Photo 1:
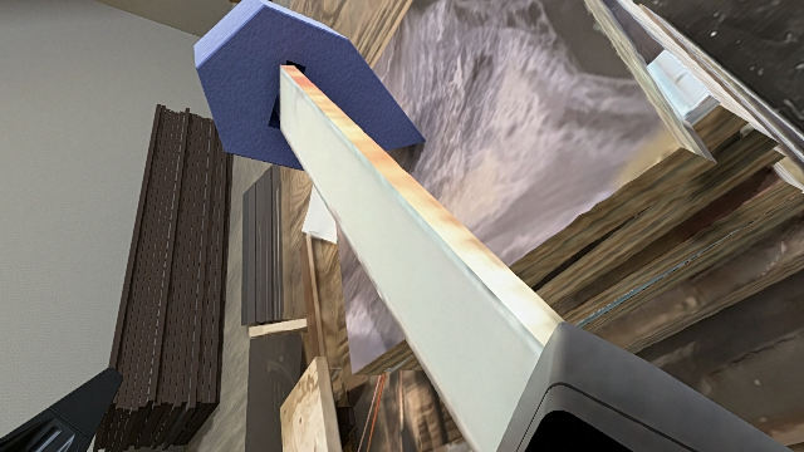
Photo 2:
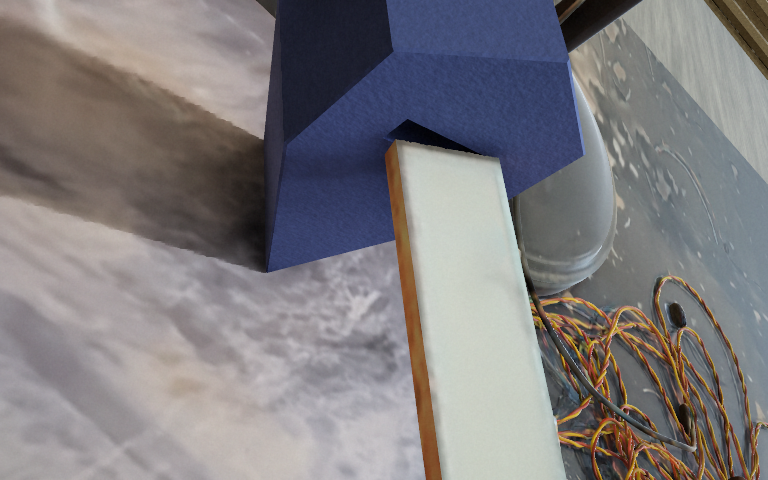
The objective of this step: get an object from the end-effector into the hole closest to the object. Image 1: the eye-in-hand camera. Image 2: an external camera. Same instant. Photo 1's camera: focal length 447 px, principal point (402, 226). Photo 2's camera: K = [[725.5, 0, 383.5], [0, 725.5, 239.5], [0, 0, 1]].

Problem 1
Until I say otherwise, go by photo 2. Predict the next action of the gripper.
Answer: Roll the object 16° clockwise, as seen from its rear end. Then slide it straight in.
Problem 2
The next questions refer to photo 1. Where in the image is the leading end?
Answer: (286, 98)
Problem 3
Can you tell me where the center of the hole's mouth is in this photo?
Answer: (286, 96)
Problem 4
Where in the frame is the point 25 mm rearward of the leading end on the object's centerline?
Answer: (299, 114)
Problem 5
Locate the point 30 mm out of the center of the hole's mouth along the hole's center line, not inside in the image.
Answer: (300, 118)
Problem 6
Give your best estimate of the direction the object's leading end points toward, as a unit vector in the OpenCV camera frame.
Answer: [-0.40, -0.48, 0.78]
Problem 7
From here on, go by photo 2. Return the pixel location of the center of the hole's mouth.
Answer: (442, 150)
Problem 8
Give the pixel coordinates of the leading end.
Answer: (442, 155)
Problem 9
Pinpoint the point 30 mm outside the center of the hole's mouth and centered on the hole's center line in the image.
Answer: (460, 263)
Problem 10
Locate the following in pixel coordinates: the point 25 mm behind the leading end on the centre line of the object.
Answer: (458, 250)
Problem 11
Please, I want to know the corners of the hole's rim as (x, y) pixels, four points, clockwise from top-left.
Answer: (382, 137), (407, 118), (497, 162), (472, 177)
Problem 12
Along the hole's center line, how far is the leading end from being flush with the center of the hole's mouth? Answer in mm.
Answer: 1.6 mm
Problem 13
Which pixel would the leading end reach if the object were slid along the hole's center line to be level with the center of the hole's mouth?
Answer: (441, 149)
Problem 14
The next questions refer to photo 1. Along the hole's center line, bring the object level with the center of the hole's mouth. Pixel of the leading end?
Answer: (286, 97)
